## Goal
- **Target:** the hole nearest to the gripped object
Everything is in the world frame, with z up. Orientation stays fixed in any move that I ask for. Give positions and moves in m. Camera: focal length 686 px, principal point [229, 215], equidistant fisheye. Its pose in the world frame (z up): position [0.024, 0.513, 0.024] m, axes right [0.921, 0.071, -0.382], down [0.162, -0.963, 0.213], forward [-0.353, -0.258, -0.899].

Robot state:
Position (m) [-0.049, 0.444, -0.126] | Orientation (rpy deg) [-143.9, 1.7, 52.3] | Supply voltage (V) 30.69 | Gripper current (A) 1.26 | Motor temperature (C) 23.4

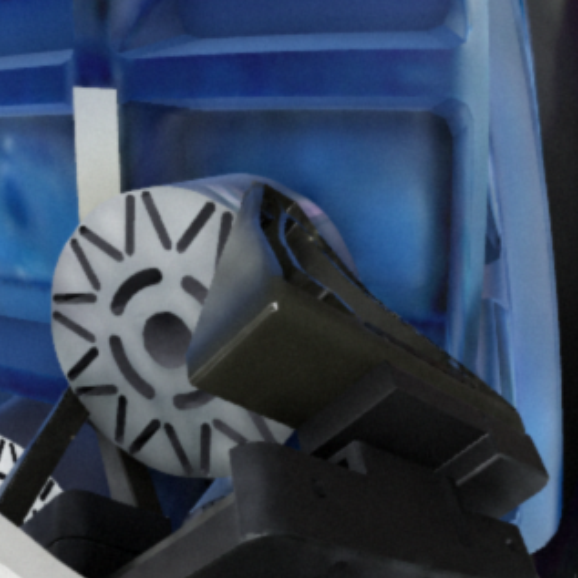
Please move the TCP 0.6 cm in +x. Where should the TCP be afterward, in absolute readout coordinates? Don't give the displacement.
[-0.043, 0.444, -0.126]
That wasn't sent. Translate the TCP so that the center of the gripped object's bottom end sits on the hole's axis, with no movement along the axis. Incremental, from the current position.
[0.010, 0.010, 0.000]
